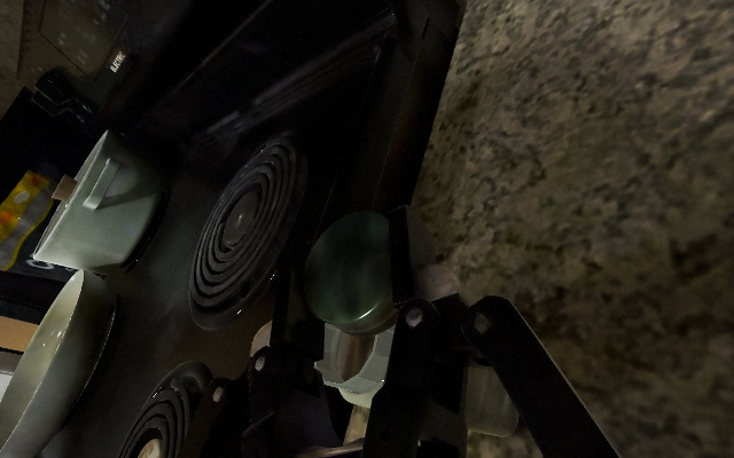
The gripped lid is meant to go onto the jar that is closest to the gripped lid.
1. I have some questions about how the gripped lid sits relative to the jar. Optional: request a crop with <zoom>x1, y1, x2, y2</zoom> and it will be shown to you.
<zoom>160, 108, 510, 458</zoom>
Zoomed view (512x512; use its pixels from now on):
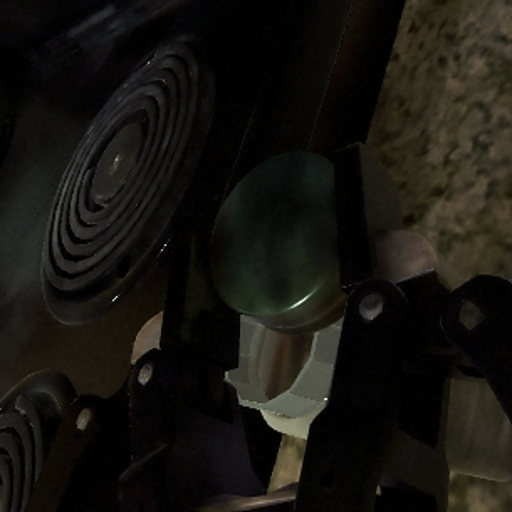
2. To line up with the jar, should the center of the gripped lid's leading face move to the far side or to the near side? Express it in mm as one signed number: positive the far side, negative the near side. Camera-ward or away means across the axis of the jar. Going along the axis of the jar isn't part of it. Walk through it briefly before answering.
Leading end at (307, 251), jar at (268, 335)
Gap along the axis ≈ 6.4 mm
Pushed straight on, it lands at (323, 259)
Its miss has a component of 21.3 px to the near side
Scale that way ≈ 2.37 px/mm
Offset = 21.3 / 2.37 = 9.0 mm
Answer: 9.0
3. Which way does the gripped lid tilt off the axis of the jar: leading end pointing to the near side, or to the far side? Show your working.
Leading end at (307, 251)
10 mm back along its center line: (286, 237)
If it were straight, that would be at (280, 237)
The difference has a component of 4.7 px to the near side
At about 2.39 px/mm, that's 4.7 / 2.39 = 2.0 mm
Its tail end leans asin(2.0 / 10) = 12° that way, so its leading end points to the far side
Answer: Far side
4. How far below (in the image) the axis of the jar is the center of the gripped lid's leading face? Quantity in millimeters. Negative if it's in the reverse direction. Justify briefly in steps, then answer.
Leading end at (307, 251), jar at (268, 335)
Gap along the axis ≈ 6.4 mm
Pushed straight on, it lands at (323, 259)
Its miss has a component of 92.0 px toward the top of the picture
Scale that way ≈ 3.69 px/mm
Offset = 92.0 / 3.69 = 24.9 mm
Answer: -24.9
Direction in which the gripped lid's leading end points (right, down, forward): [0.54, 0.43, 0.72]
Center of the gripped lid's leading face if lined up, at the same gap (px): (251, 329)
